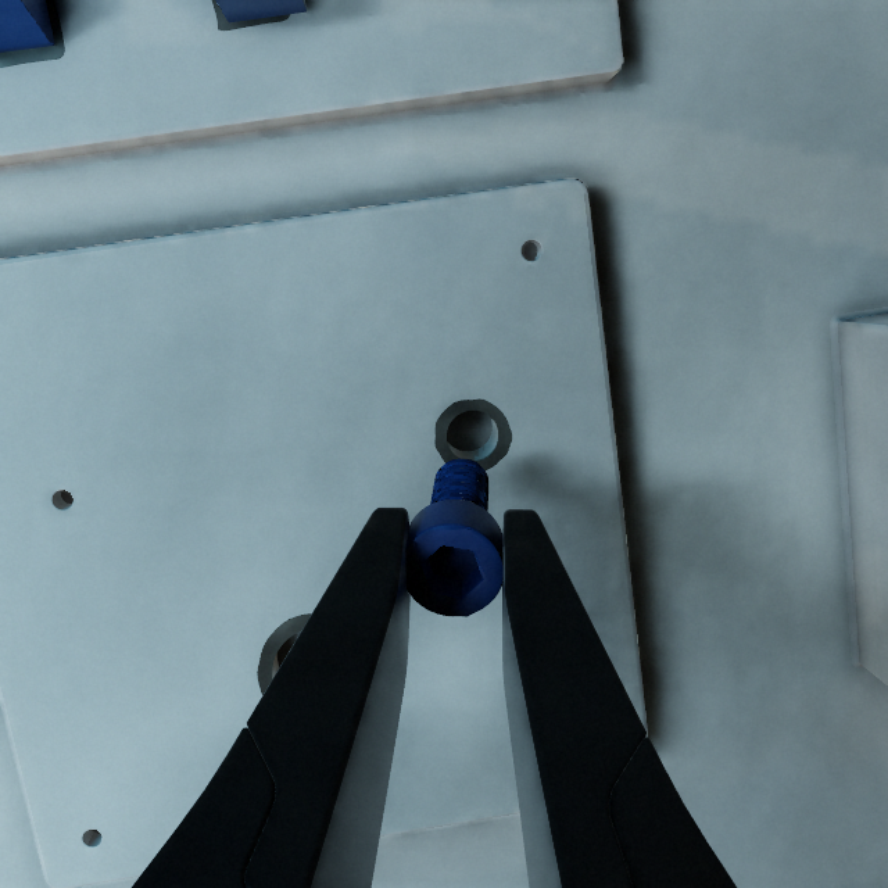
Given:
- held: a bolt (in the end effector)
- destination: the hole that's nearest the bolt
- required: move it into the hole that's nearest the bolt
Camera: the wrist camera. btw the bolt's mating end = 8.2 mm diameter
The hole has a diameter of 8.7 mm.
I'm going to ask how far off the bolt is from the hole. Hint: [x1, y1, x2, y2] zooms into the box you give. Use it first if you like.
[340, 390, 580, 630]
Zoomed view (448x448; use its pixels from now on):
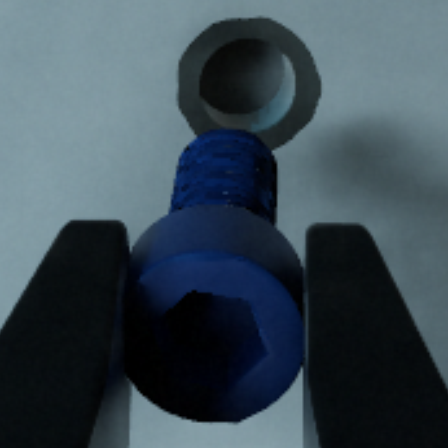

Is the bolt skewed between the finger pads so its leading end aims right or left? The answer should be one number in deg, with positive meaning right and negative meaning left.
1

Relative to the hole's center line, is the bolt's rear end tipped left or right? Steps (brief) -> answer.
Leading end at [227, 172]
20 mm back along its center line: [216, 282]
If it were straight, that would be at [250, 235]
The difference has a component of 33.7 px left
At about 14.36 px/mm, that's 33.7 / 14.36 = 2.3 mm
Its rear end leans asin(2.3 / 20) = 7° that way, so its leading end points right
So: left

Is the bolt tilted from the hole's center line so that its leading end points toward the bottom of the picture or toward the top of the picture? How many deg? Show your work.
Leading end at [227, 172]
20 mm back along its center line: [216, 282]
If it were straight, that would be at [250, 235]
The difference has a component of 48.0 px toward the bottom of the picture
At about 13.96 px/mm, that's 48.0 / 13.96 = 3.4 mm
Its rear end leans asin(3.4 / 20) = 10° that way, so its leading end points toward the top of the picture
So: up, 10°

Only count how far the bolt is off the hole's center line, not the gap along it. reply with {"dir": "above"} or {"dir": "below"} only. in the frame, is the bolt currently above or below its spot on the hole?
{"dir": "below"}

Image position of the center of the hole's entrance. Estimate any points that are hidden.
[247, 86]

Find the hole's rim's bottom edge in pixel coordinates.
[247, 134]

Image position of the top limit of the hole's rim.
[248, 37]

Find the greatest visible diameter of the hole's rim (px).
98 px

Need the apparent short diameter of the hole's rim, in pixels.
96 px

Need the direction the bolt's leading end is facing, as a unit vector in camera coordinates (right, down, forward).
[0.06, -0.34, 0.94]

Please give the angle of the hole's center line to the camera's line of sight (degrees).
11°

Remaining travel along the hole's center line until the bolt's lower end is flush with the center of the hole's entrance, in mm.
Hard to tell when looking along the axis: about 10 to 27 mm. A look from the side would settle it.

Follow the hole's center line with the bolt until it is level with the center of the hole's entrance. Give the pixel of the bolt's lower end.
[212, 132]
